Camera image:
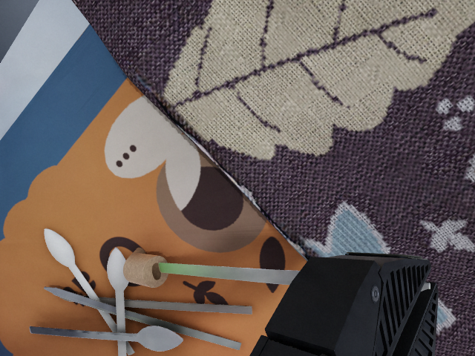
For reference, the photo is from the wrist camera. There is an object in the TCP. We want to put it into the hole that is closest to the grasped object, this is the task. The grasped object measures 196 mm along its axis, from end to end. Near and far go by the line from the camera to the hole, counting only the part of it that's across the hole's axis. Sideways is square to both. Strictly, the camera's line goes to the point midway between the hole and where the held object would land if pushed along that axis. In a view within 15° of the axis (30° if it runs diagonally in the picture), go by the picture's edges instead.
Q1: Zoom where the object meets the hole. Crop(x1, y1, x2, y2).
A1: crop(120, 200, 220, 300)
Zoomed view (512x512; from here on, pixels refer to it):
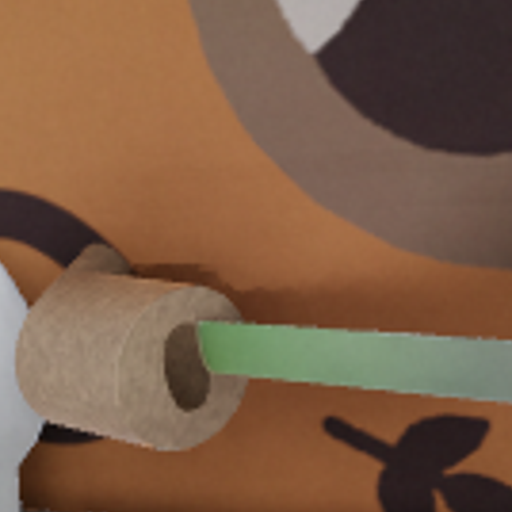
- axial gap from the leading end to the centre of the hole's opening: 6.6 mm
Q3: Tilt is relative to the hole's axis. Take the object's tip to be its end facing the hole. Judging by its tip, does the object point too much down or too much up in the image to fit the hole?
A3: down
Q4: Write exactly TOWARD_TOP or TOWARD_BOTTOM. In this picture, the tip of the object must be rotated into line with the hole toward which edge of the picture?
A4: TOWARD_TOP
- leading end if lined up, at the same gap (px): (210,371)
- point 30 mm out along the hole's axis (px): (300,388)
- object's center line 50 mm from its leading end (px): (406,360)
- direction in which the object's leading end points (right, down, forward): [-0.73, 0.15, 0.67]
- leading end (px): (205,346)
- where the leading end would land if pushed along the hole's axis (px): (181,342)
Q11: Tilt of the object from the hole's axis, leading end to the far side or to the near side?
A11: far side
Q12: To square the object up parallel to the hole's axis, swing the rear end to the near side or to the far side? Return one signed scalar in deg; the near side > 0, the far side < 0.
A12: -2
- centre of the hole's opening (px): (186,367)
